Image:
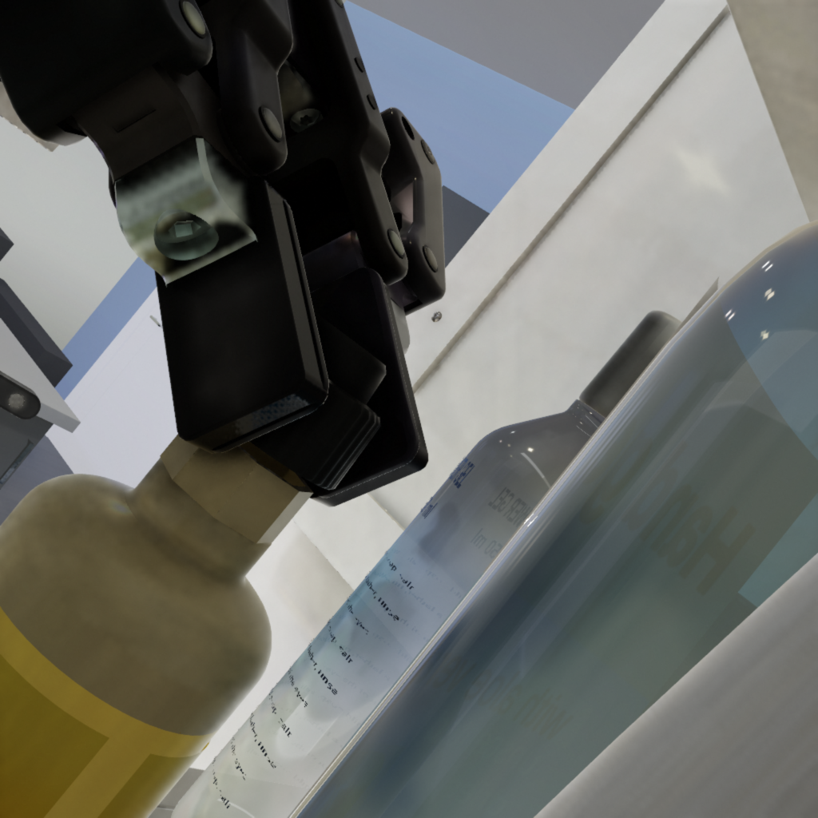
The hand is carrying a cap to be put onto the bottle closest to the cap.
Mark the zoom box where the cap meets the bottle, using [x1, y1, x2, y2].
[160, 320, 400, 560]
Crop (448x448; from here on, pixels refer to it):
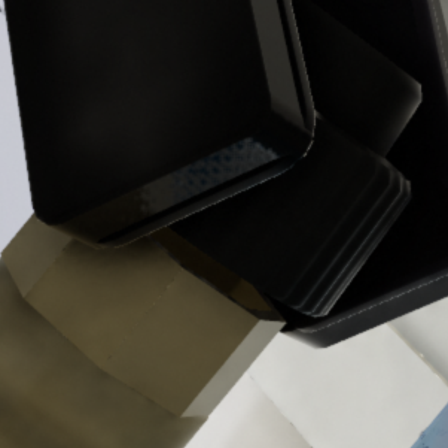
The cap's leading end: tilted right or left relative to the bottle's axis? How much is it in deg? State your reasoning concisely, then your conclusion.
Leading end at x=191, y=222
20 mm back along its center line: x=333, y=29
If it were straight, that would be at x=343, y=36
The difference has a component of 12.3 px left
At about 12.03 px/mm, that's 12.3 / 12.03 = 1.0 mm
Its tail end leans asin(1.0 / 20) = 3° that way, so its leading end points right
=> right, 3°
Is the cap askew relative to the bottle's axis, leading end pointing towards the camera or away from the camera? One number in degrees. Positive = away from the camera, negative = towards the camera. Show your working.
If it were straight, the cap would be seen about 82° from end-on
It's seen about 84° from end-on
Its tail end leans 84 - 82 = 2° away from the camera, so its leading end points towards the camera
=> -2
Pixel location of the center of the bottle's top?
x=184, y=241
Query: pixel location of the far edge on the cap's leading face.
x=202, y=210
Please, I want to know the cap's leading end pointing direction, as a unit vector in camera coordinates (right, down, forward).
[-0.59, 0.80, 0.00]
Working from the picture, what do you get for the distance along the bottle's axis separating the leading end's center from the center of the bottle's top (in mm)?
1.8 mm
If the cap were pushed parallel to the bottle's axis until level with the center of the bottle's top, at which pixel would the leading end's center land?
x=178, y=238
